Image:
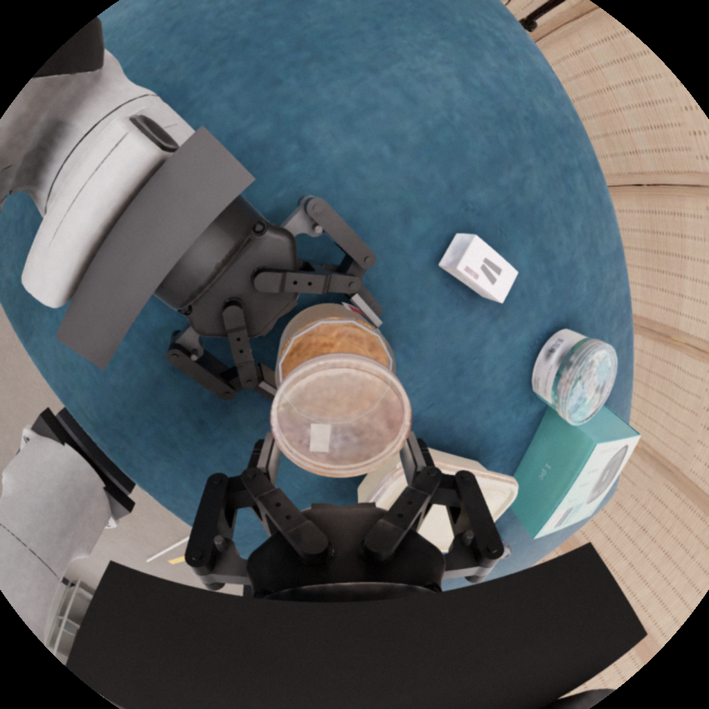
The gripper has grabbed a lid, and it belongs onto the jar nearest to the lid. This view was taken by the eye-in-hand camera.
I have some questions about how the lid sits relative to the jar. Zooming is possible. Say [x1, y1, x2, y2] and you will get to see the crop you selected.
[210, 220, 470, 480]
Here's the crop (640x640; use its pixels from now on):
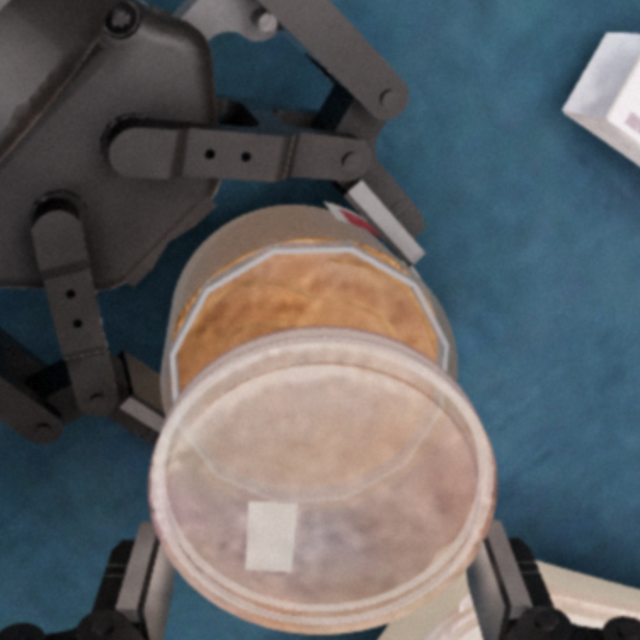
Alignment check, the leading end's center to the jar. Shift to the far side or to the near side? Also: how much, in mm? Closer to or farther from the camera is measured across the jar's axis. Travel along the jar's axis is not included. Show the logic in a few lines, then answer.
Leading end at [322, 483], jar at [312, 384]
Gap along the axis ≈ 23.6 mm
Pushed straight on, it lands at [311, 440]
Its miss has a component of 53.5 px to the far side
Scale that way ≈ 3.17 px/mm
Offset = 53.5 / 3.17 = 16.9 mm
Answer: near side, 16.9 mm
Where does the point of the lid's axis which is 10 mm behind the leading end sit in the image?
[323, 505]
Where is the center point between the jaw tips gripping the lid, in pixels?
[320, 540]
